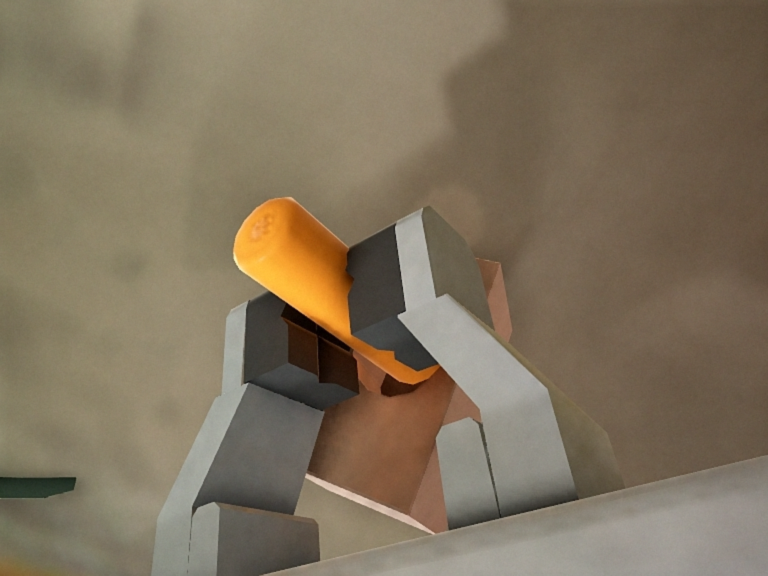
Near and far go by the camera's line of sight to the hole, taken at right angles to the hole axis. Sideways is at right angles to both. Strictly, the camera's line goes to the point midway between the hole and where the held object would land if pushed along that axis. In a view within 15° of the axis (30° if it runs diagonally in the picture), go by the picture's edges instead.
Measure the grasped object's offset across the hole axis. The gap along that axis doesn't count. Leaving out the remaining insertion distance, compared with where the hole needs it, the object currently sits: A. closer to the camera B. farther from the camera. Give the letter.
A
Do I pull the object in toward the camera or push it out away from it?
Push it out away from the camera, 4.6 mm.
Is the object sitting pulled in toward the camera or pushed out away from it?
Pulled in toward the camera, 4.6 mm.
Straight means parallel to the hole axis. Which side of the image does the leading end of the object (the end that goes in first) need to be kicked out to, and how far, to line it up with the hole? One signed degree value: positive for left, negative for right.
15°
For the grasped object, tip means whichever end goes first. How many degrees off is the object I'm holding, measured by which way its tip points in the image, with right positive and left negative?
15°
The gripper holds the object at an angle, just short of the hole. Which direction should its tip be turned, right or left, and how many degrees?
Left, 15 degrees
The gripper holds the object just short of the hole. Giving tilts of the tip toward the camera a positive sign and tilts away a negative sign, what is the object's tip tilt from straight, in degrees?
+16°
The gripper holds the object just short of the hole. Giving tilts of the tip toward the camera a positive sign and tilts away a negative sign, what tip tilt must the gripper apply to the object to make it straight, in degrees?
-16°
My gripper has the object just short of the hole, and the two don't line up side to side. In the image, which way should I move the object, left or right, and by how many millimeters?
Left, 4.3 mm
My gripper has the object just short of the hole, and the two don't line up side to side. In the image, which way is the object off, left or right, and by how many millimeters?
Right, 4.3 mm
